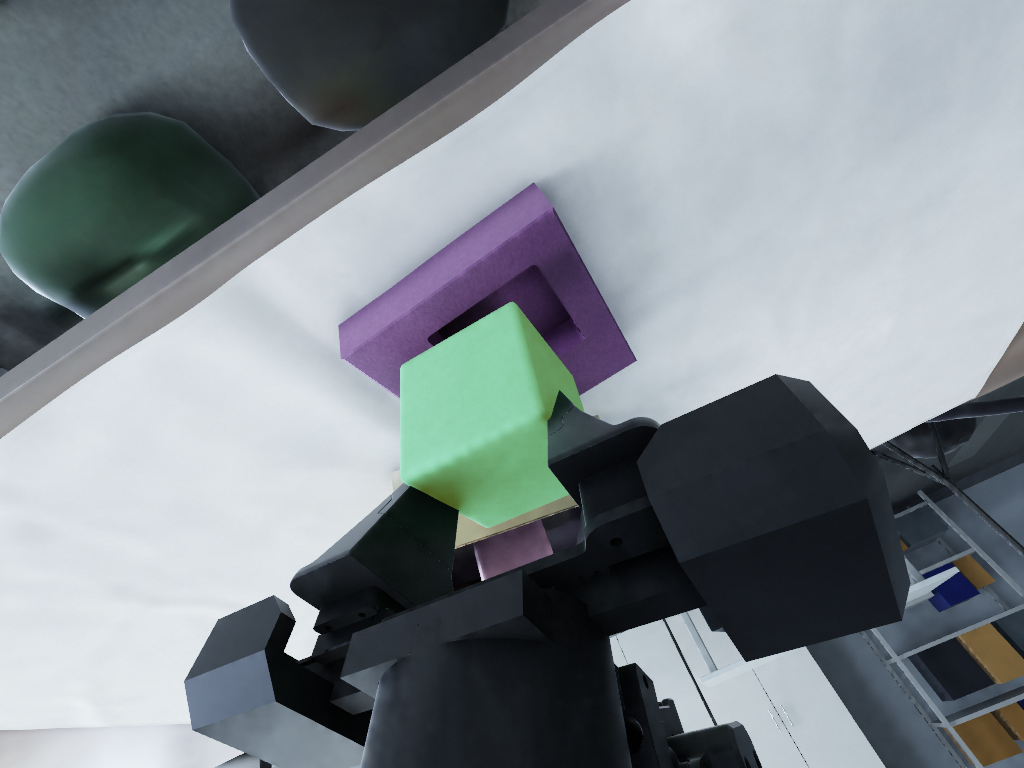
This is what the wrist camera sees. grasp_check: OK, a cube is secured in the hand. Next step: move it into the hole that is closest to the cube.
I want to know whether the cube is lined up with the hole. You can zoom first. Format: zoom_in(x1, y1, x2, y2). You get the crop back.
zoom_in(270, 180, 640, 550)
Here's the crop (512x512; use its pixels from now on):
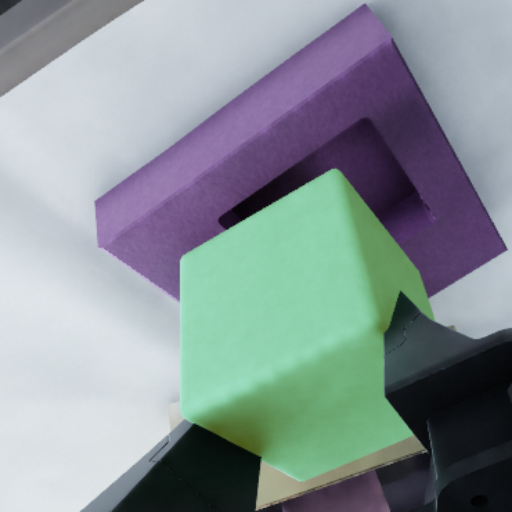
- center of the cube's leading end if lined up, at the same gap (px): [348, 252]
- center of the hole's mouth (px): [333, 220]
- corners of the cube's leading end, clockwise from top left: [178, 255], [336, 163], [418, 270], [282, 338]
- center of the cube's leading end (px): [305, 263]
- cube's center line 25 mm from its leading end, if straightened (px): [326, 317]

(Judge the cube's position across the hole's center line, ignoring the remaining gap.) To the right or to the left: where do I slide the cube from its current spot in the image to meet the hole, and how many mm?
To the right, 15.1 mm

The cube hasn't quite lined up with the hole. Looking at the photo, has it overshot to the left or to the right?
It has overshot to the left.

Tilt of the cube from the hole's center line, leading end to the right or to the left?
right

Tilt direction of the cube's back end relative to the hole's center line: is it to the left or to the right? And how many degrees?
8 degrees left
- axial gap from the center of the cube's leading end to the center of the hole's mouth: 17.5 mm
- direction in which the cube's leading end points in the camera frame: [-0.16, -0.74, 0.66]
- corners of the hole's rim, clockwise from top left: [214, 220], [366, 114], [437, 220], [308, 303]
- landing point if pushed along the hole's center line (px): [292, 230]

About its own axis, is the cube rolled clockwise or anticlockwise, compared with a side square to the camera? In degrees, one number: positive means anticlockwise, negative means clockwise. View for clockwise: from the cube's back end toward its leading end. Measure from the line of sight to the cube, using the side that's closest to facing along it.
26
